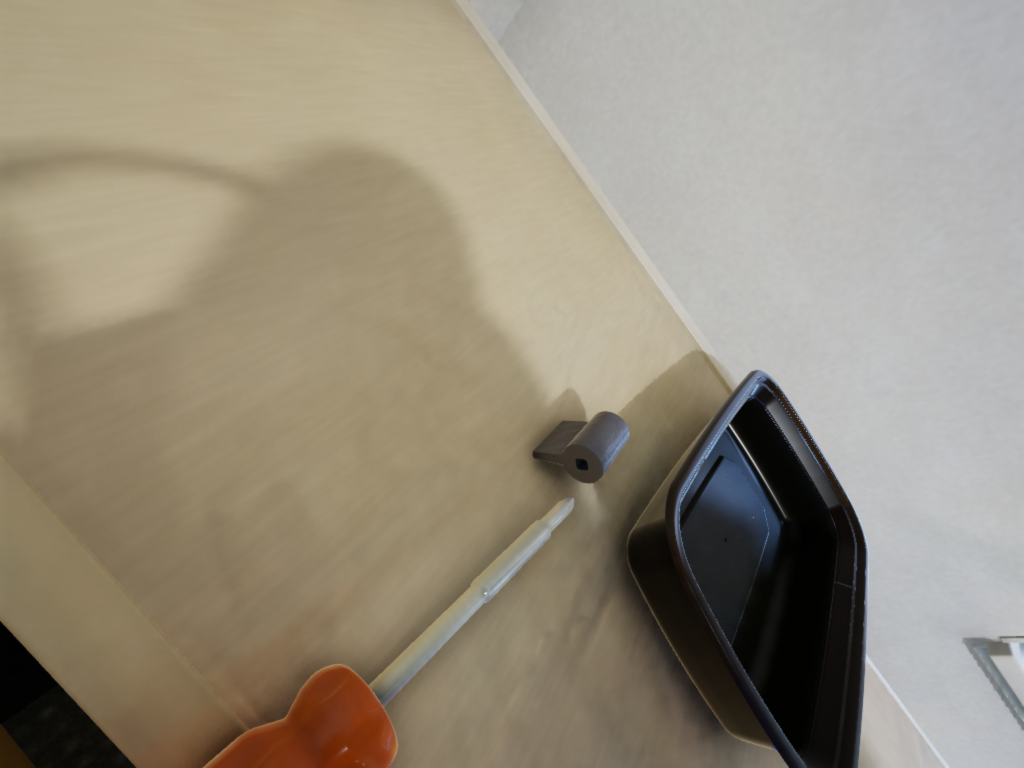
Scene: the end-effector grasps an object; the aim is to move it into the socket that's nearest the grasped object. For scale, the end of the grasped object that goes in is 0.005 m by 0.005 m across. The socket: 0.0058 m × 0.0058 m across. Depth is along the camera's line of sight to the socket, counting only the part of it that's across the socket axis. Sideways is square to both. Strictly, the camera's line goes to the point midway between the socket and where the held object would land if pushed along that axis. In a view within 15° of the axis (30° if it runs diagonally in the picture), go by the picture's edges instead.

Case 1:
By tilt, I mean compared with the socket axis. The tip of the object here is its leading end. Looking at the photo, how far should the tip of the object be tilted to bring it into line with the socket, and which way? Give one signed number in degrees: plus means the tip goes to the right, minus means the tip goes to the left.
-6°
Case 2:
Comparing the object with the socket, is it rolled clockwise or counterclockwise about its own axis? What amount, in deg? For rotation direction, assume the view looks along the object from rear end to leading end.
Unclear from this view: somewhere between 1° counterclockwise and 29° counterclockwise. A closer look or another angle would help.
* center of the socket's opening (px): (581, 464)
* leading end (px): (572, 498)
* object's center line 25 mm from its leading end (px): (537, 534)
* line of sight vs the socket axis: 44°
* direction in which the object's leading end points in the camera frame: [0.62, -0.35, 0.71]
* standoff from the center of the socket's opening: 18.3 mm
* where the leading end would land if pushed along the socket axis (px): (591, 473)
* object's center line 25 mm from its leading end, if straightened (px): (542, 539)
